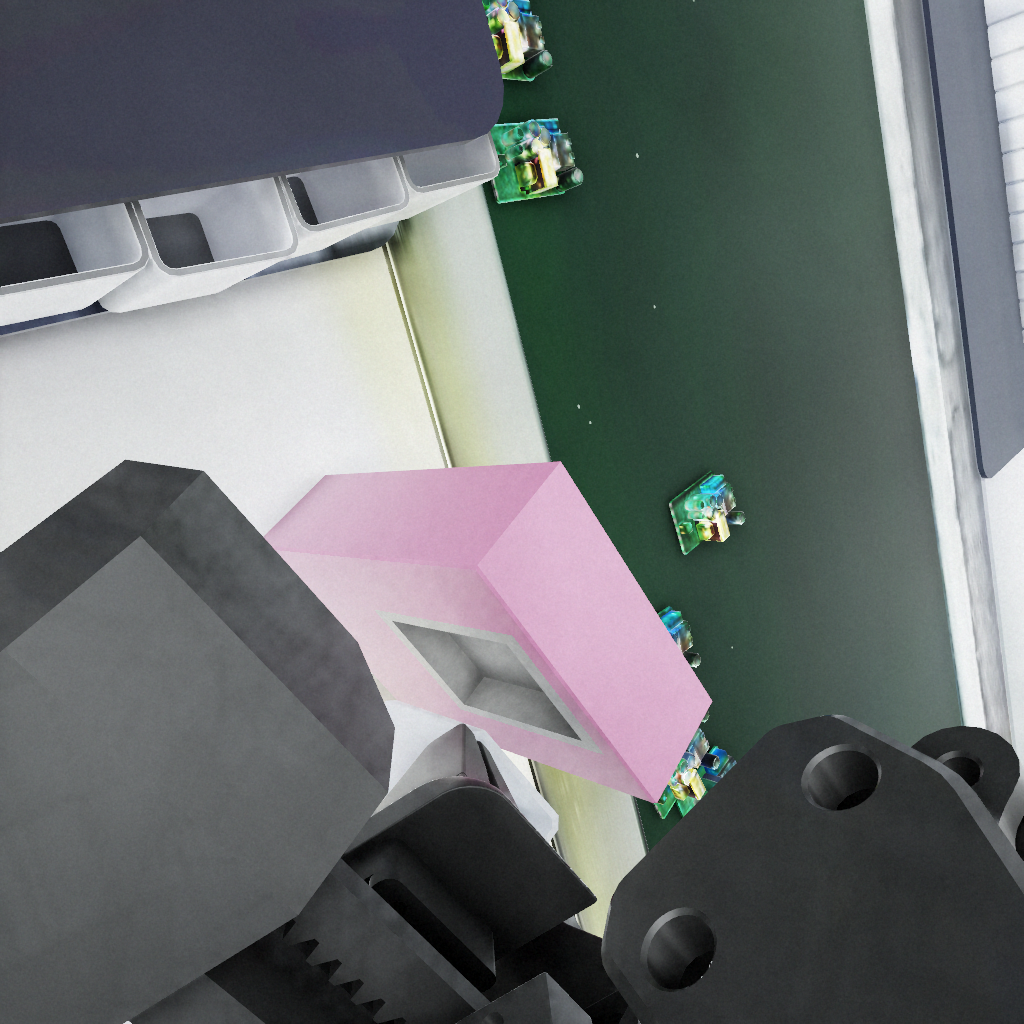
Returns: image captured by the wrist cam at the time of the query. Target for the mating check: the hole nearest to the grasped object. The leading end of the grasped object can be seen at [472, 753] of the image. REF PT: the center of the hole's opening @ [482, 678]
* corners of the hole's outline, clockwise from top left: [391, 620], [506, 643], [582, 741], [464, 704]
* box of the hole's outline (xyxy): [391, 620, 582, 741]
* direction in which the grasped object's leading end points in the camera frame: [0.61, -0.65, 0.45]
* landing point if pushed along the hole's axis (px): [503, 708]
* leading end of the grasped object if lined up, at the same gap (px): [449, 723]
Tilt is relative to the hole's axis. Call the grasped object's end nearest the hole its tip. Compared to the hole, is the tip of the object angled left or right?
Right.
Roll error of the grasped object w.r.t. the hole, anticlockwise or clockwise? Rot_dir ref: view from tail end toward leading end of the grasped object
anticlockwise
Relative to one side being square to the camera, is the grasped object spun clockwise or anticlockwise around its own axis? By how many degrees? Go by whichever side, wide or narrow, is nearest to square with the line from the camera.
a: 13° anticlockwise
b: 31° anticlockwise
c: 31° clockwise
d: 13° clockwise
c
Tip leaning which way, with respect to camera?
Toward the camera.
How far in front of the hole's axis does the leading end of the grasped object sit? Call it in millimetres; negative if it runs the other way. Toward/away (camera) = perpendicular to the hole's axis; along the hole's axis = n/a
-10.6
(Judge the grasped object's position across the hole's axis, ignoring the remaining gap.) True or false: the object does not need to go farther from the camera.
True
